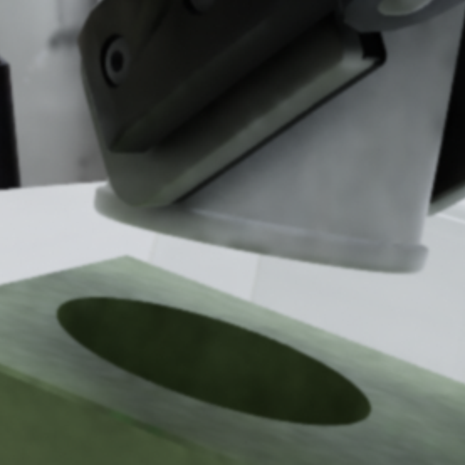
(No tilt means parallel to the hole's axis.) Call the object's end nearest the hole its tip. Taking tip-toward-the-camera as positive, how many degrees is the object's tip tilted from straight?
5 degrees
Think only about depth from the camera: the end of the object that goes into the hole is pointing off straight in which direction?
Toward the camera
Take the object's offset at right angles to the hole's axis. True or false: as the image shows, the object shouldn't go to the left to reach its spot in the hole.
False
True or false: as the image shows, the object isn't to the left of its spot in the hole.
True
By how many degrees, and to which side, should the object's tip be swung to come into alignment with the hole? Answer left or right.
6 degrees, left
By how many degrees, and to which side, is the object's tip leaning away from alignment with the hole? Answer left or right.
6 degrees, right
